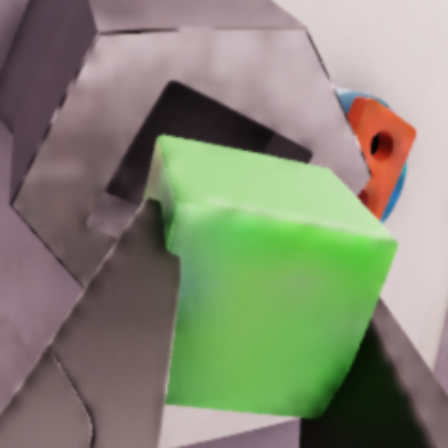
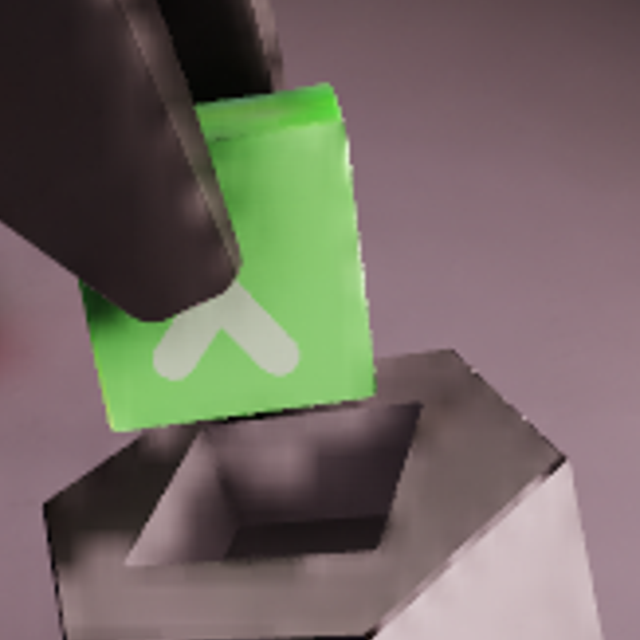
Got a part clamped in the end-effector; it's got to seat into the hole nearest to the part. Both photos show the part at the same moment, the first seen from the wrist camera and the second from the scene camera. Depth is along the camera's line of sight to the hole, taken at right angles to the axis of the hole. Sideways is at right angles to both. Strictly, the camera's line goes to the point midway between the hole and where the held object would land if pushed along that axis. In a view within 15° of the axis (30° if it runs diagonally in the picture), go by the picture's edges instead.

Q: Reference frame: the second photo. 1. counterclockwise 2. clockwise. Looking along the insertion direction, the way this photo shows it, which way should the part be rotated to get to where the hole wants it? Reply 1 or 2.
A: 2

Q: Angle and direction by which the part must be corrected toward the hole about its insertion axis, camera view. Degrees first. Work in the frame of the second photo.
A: 17° clockwise

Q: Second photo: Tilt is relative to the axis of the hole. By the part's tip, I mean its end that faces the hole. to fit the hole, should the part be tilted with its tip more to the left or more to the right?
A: right

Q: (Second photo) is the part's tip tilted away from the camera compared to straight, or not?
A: no

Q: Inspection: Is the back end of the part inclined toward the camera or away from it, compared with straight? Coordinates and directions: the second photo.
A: The back end is inclined 5° away from the camera.

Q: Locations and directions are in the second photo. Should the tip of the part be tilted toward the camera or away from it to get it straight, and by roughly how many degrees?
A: Away from the camera, 5°

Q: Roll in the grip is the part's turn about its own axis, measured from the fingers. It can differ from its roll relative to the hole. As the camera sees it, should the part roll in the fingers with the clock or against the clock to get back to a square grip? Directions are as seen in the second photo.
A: with the clock

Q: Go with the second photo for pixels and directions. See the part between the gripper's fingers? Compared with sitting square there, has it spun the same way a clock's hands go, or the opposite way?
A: It has spun the opposite way to a clock's hands, by 13°.

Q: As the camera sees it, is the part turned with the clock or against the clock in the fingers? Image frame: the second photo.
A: against
